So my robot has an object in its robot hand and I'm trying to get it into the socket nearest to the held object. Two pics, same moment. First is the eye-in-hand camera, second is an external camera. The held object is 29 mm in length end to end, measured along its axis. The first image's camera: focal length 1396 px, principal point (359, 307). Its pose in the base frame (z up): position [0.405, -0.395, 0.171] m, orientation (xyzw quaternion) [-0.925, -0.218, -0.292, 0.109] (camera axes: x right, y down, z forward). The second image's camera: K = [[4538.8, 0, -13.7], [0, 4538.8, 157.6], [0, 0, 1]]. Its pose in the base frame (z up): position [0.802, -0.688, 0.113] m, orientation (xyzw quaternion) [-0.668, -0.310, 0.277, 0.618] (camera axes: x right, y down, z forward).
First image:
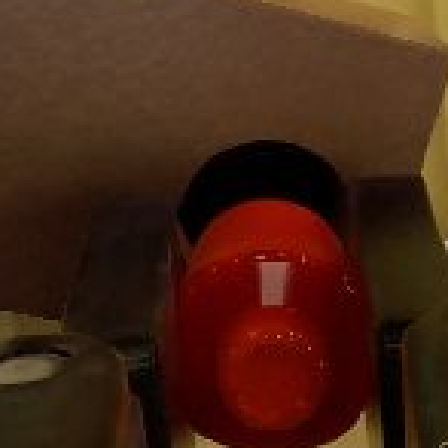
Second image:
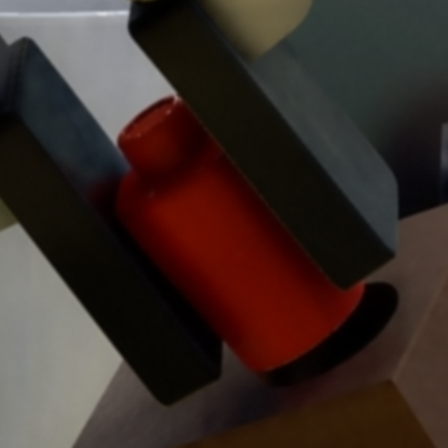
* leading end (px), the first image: (269, 274)
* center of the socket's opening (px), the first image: (267, 227)
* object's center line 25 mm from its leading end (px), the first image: (272, 364)
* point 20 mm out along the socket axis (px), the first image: (290, 299)
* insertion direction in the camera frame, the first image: [-0.16, -0.36, 0.92]
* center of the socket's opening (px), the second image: (326, 333)
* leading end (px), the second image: (305, 325)
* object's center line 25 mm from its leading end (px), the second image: (168, 143)
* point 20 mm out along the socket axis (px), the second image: (231, 186)
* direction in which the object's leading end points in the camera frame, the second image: [0.59, 0.77, 0.23]
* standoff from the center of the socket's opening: 3 mm
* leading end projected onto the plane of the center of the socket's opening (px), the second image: (322, 351)
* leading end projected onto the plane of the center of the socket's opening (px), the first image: (265, 262)

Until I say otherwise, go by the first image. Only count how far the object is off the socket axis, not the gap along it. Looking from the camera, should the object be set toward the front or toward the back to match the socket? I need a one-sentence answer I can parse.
It should be set toward the front.

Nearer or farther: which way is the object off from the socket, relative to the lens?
Farther

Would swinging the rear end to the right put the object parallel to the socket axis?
yes

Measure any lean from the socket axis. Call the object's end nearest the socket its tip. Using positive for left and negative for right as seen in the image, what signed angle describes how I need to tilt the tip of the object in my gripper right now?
4°

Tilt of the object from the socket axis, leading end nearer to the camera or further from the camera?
further

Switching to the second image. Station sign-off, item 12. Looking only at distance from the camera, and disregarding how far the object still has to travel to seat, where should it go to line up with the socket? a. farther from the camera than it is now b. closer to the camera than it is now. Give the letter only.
a

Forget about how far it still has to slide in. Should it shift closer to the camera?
No
